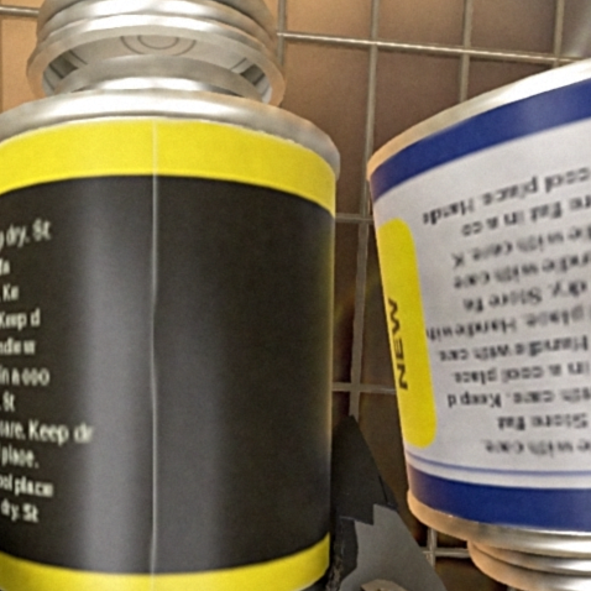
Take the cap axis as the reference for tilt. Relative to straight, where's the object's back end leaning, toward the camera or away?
It's leaning toward the camera.
